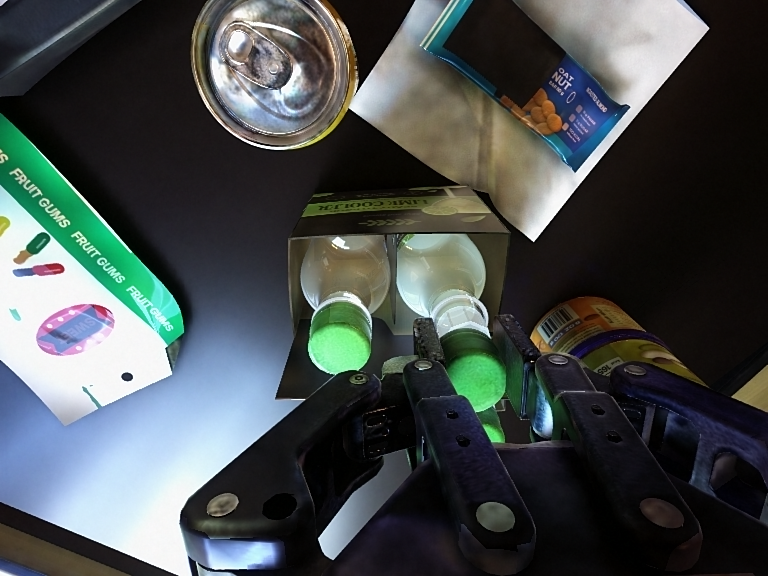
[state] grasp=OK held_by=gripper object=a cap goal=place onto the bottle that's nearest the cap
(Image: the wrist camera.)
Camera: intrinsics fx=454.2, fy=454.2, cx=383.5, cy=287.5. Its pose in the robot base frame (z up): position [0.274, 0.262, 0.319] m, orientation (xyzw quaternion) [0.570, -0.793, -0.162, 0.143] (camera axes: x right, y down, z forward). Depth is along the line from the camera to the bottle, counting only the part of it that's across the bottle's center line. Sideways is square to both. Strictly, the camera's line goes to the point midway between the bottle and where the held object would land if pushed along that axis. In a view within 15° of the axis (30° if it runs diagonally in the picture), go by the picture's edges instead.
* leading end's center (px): [463, 359]
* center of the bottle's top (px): [466, 343]
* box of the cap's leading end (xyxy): [429, 327, 497, 389]
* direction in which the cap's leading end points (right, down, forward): [-0.01, -0.31, 0.95]
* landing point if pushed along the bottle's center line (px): [457, 341]
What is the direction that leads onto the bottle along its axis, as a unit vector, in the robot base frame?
[0.00, 0.00, -1.00]
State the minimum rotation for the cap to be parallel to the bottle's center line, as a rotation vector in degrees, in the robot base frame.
[0, -7, 0]
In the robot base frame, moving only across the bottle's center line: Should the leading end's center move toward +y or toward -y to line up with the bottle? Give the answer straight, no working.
-y
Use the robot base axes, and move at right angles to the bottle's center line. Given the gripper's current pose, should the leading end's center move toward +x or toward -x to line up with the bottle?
-x
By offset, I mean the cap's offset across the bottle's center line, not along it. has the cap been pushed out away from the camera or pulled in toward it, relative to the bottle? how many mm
pulled in toward the camera, 2.6 mm
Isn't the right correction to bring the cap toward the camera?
No
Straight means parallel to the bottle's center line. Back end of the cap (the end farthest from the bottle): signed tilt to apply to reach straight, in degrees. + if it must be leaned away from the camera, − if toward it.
7°
